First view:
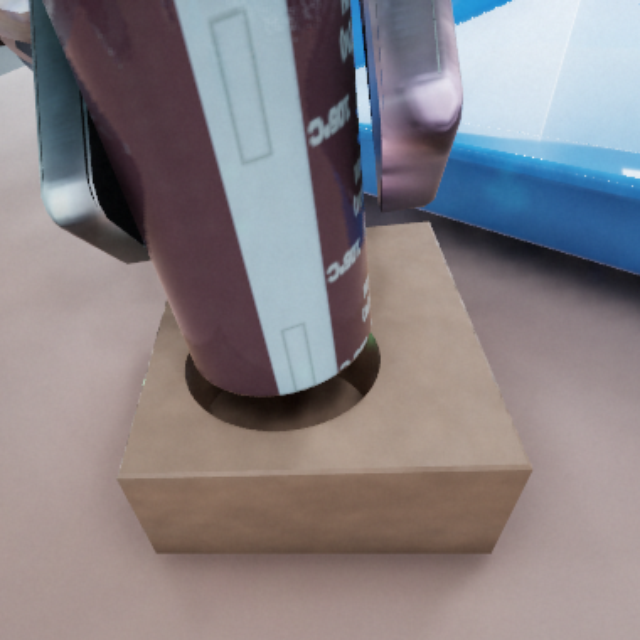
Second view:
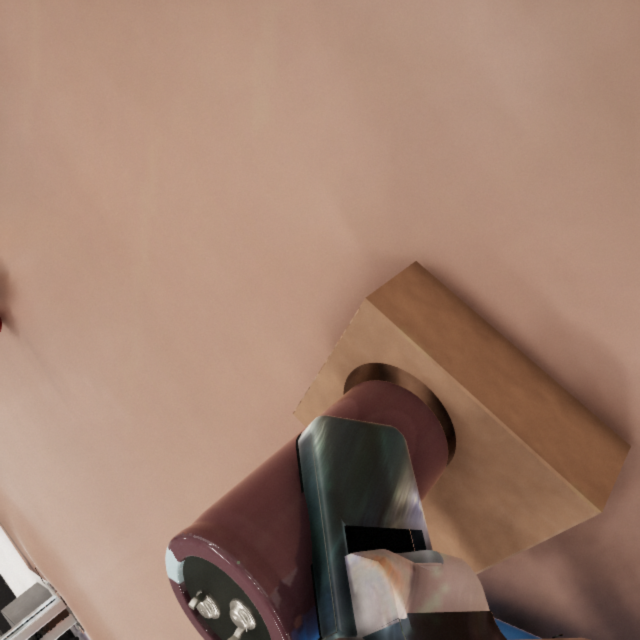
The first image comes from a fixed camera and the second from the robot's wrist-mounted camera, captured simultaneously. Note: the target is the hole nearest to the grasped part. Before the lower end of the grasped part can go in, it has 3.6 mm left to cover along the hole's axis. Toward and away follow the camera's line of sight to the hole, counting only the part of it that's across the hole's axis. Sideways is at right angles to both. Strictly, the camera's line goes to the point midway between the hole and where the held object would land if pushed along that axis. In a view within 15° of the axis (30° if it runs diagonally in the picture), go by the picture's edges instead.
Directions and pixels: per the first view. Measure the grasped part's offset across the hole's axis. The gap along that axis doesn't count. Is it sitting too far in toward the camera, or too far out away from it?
Too far out away from it
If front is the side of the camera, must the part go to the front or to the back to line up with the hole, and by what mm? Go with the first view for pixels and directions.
To the front, 1.7 mm.
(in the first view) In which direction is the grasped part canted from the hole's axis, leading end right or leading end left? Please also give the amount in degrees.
6.5 degrees right
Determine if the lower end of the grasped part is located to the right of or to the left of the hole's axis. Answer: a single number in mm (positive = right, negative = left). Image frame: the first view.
0.3
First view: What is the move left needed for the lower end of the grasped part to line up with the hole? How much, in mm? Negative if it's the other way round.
0.3
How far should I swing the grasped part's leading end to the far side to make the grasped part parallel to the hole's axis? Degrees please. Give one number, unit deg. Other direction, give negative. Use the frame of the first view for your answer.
0.0
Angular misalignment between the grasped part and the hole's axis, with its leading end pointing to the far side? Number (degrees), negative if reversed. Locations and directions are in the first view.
0.0
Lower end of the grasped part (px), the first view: (279,334)
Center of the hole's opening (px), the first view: (279,357)
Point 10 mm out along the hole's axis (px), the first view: (275,309)
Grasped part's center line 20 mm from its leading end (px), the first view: (253,225)
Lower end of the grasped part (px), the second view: (393,432)
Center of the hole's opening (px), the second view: (396,419)
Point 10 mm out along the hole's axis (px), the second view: (374,442)
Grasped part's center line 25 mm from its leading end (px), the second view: (337,491)
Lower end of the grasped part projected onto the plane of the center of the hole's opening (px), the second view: (400,424)
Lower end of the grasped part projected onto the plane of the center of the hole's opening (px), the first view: (280,350)
